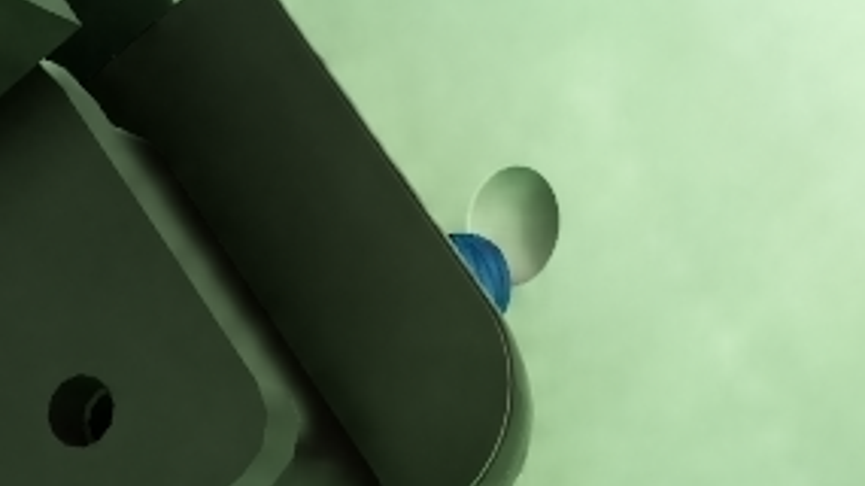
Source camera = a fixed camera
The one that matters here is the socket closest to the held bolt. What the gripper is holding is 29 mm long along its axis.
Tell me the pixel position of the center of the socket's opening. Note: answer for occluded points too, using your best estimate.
(511, 225)

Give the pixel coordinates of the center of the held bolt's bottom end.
(468, 287)

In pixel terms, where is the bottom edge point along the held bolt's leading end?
(464, 341)

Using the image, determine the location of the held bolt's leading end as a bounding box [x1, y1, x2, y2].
[424, 232, 512, 341]

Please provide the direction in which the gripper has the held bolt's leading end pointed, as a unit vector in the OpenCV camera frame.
[0.54, -0.03, 0.84]

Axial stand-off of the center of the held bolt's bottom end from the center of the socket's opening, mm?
2.5 mm

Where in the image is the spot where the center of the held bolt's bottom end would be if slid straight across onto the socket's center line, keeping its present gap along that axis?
(489, 222)

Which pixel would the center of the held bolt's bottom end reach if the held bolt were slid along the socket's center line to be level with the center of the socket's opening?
(490, 290)

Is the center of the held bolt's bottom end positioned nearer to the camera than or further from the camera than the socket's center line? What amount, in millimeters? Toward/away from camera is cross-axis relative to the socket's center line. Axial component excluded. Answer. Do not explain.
Further, 1.2 mm

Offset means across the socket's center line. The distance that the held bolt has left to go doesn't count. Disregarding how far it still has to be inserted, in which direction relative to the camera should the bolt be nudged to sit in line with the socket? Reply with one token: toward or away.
toward

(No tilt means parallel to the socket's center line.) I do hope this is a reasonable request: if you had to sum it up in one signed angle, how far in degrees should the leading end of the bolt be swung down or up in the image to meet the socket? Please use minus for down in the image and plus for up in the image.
-7°

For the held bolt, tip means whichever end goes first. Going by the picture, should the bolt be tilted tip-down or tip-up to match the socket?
tip-down

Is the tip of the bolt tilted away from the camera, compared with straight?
Yes

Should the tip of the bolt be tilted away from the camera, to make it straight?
No
